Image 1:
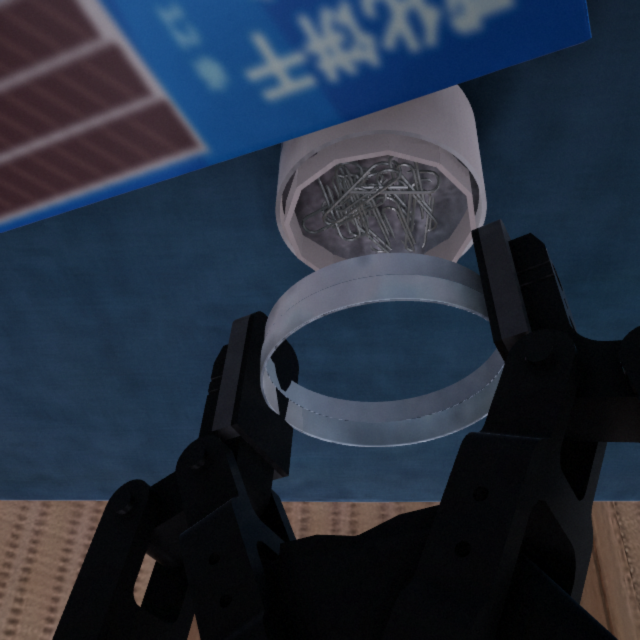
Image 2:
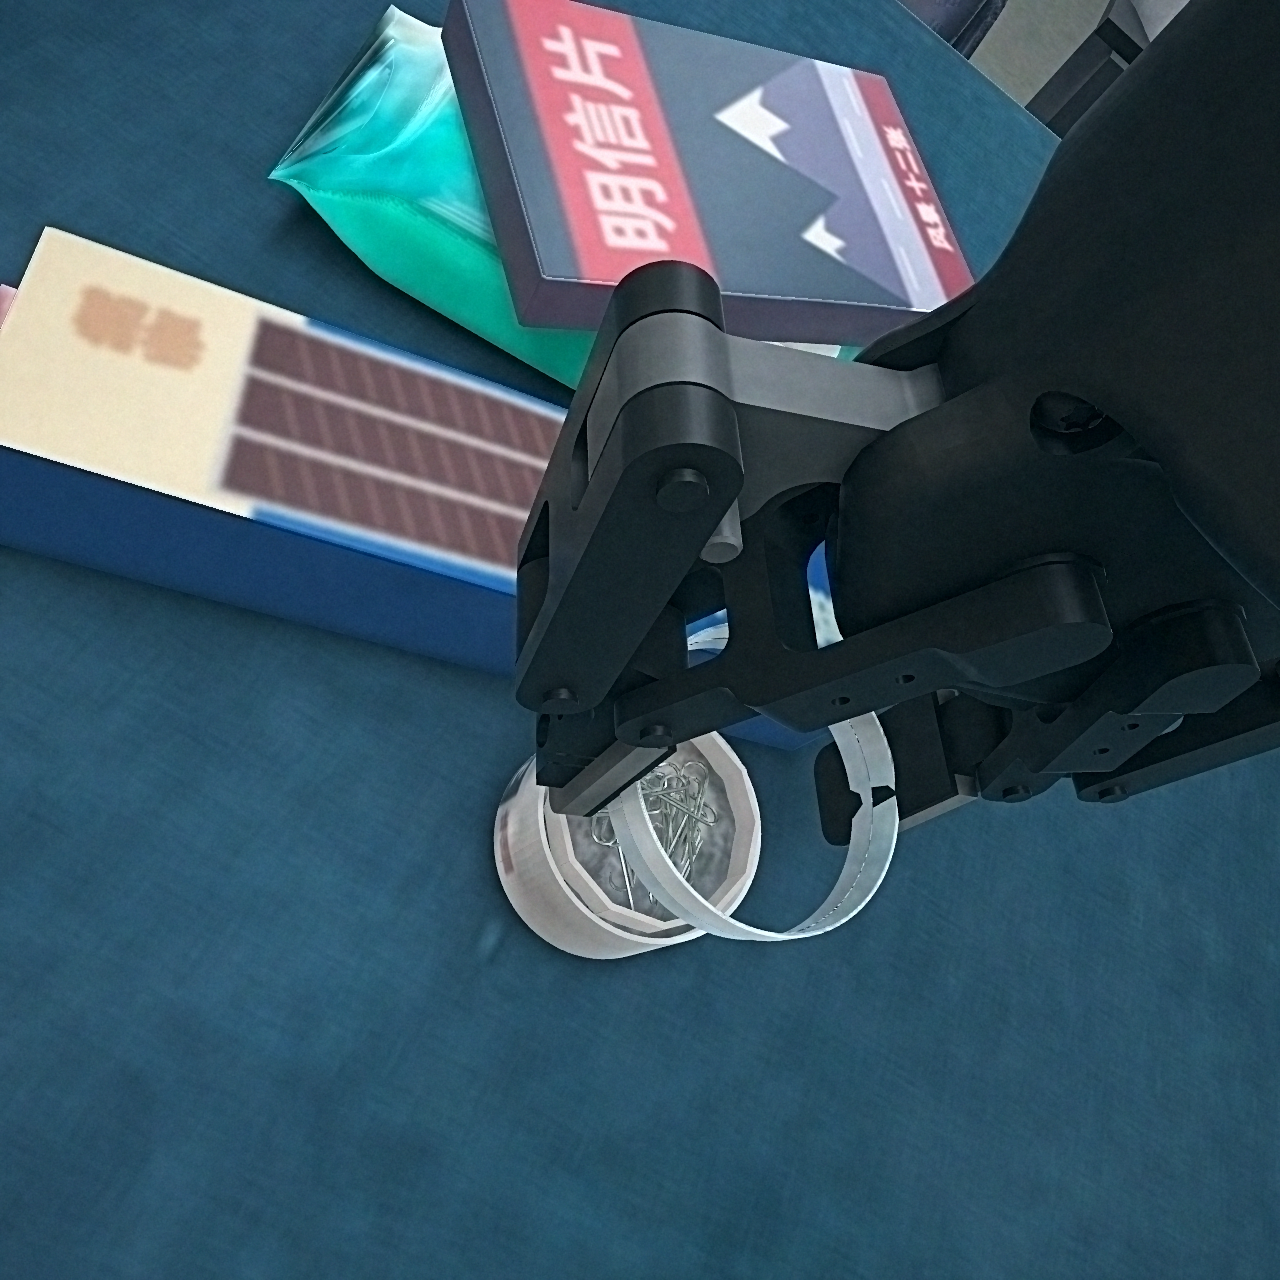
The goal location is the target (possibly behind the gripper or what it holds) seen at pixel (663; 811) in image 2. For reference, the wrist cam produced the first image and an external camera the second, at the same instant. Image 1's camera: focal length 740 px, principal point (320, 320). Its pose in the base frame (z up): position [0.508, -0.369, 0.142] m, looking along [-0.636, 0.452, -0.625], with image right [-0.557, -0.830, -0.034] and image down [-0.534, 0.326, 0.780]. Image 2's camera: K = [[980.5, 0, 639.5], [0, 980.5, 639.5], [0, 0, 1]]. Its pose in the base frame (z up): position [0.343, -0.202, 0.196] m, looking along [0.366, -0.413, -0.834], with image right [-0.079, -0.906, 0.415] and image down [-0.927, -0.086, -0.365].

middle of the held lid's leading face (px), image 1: (384, 336)
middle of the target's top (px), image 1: (380, 227)
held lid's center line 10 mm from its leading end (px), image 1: (387, 370)
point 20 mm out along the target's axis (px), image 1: (381, 284)
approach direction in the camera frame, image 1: [0.03, -0.78, 0.63]
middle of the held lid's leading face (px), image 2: (735, 786)
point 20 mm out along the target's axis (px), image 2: (705, 790)
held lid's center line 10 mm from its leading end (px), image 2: (765, 775)
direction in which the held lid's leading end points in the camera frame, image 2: [-0.47, 0.33, 0.82]
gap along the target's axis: 34.1 mm
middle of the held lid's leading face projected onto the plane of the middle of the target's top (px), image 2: (659, 823)
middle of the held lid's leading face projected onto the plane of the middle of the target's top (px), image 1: (381, 235)
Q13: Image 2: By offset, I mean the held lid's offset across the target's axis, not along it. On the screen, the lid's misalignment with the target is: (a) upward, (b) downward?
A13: (b) downward
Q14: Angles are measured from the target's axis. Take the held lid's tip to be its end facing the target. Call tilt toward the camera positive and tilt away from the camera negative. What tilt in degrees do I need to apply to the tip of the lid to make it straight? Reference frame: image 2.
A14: -2°
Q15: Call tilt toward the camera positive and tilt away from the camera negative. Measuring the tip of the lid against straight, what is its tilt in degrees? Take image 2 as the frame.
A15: +2°
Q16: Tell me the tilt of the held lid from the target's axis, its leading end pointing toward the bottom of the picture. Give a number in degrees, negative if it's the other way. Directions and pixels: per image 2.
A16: -3
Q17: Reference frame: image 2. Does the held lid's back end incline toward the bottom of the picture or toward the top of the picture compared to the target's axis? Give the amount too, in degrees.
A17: 3 degrees down
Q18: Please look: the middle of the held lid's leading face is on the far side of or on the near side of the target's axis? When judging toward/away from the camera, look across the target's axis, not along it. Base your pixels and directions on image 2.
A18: near side
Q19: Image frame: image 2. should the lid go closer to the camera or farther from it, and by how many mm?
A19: farther from the camera, 2.1 mm
